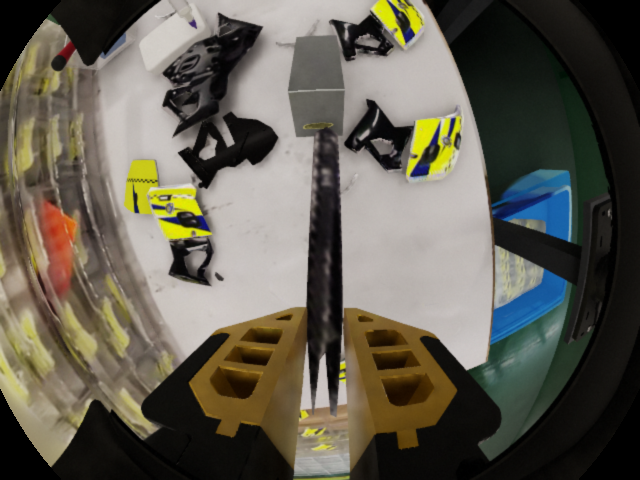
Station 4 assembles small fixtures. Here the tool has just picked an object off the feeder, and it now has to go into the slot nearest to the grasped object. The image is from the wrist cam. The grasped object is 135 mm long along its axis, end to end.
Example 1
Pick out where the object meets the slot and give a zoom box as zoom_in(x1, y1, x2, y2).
zoom_in(260, 90, 380, 210)
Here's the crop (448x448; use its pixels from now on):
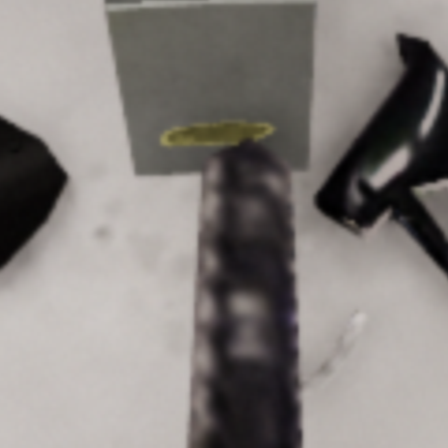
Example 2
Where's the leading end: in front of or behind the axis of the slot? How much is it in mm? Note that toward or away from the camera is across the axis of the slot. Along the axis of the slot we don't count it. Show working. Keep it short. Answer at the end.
Leading end at x=243, y=139, slot at x=217, y=133
Gap along the axis ≈ 3.9 mm
Pushed straight in, it lands at x=242, y=119
Its miss has a component of 13.6 px toward the viewer
Scale that way ≈ 5.28 px/mm
Offset = 13.6 / 5.28 = 2.6 mm
Answer: in front, 2.6 mm
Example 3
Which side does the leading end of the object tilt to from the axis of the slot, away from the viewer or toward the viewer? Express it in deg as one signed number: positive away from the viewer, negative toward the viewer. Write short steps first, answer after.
Leading end at x=243, y=139
30 mm back along its center line: x=244, y=349
If it were straight, that would be at x=248, y=326
The difference has a component of 26.8 px away from the viewer
At about 4.76 px/mm, that's 26.8 / 4.76 = 5.6 mm
Its back end leans asin(5.6 / 30) = 11° that way, so its leading end points toward the viewer
Answer: -11
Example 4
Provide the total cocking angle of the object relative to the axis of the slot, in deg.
11°
